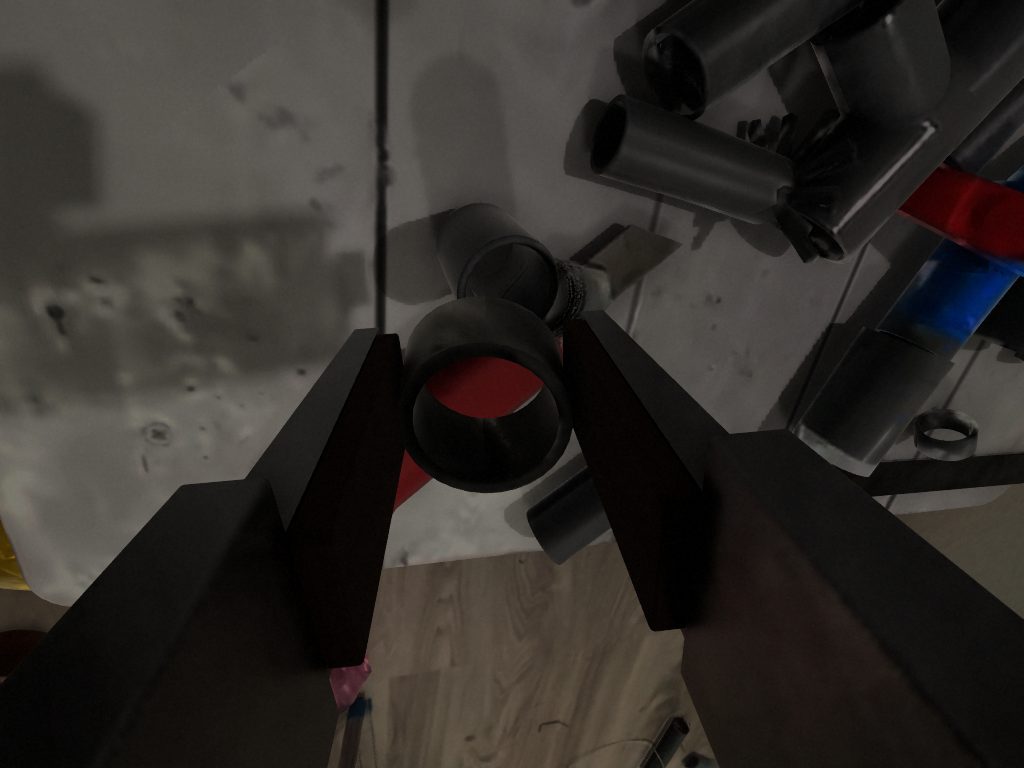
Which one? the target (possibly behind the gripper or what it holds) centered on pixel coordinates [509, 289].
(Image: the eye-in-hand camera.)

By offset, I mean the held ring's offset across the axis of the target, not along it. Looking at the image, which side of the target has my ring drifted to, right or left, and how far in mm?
Left, 14.1 mm

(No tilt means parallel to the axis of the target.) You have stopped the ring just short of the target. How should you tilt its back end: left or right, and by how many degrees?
Right, 10°

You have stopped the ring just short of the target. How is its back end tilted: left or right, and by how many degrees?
Left, 10°

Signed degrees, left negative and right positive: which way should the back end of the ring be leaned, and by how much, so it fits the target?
+10°
